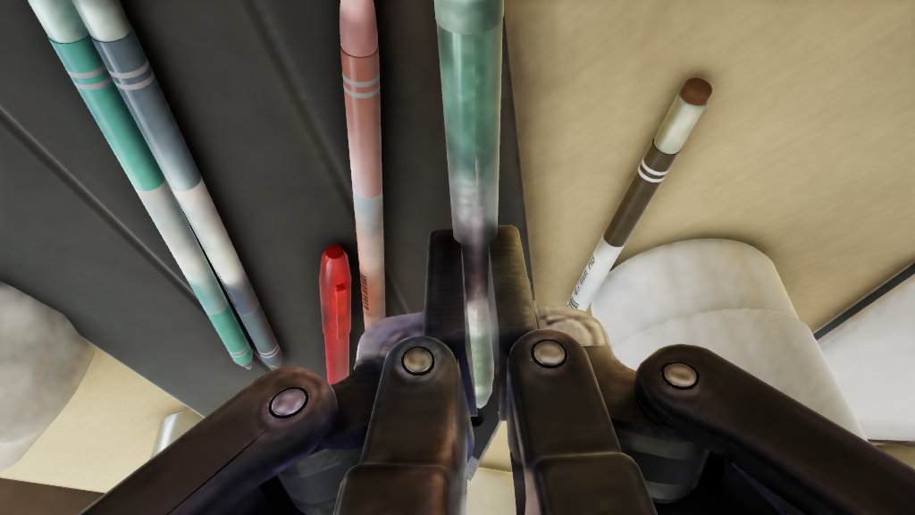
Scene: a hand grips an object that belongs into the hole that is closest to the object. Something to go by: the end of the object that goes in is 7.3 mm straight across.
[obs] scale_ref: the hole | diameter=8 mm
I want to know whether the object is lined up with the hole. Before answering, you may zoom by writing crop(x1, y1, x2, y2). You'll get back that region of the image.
crop(420, 370, 520, 470)
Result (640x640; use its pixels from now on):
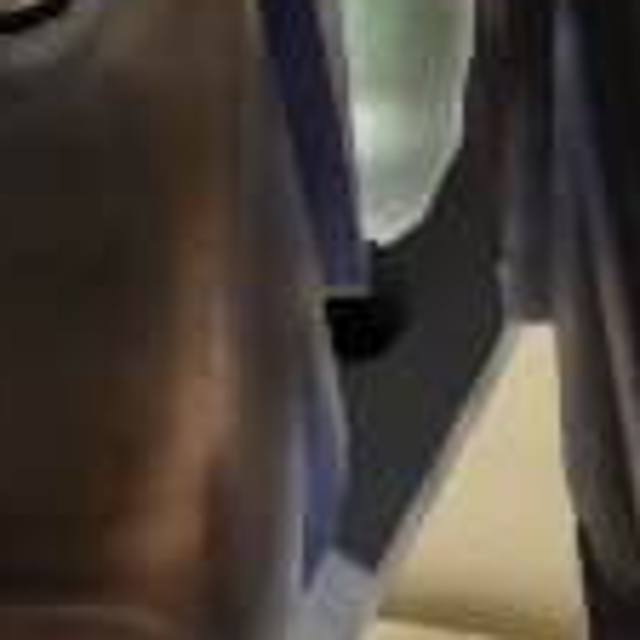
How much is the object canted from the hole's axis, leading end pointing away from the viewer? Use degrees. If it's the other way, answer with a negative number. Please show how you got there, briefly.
Leading end at (383, 231)
20 mm back along its center line: (379, 88)
If it were straight, that would be at (428, 86)
The difference has a component of 16.0 px toward the viewer
At about 18.04 px/mm, that's 16.0 / 18.04 = 0.9 mm
Its tail end leans asin(0.9 / 20) = 3° that way, so its leading end points away from the viewer
Answer: 3
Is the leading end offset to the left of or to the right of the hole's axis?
right
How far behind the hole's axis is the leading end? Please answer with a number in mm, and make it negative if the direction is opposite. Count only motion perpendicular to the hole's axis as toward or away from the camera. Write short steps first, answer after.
Leading end at (383, 231), hole at (346, 296)
Gap along the axis ≈ 17.4 mm
Pushed straight in, it lands at (350, 340)
Its miss has a component of 40.7 px toward the viewer
Scale that way ≈ 16.07 px/mm
Offset = 40.7 / 16.07 = 2.5 mm
Answer: -2.5
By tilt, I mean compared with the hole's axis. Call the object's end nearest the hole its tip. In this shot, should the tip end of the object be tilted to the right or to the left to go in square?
It should be tilted to the left.
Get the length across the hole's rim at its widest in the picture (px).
135 px
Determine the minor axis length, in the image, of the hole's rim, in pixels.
128 px
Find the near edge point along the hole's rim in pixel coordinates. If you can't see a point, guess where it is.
(327, 358)
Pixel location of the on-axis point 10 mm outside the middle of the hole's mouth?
(364, 234)
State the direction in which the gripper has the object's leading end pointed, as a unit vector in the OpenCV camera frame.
[0.04, 0.59, 0.81]
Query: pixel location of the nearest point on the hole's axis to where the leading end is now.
(379, 185)
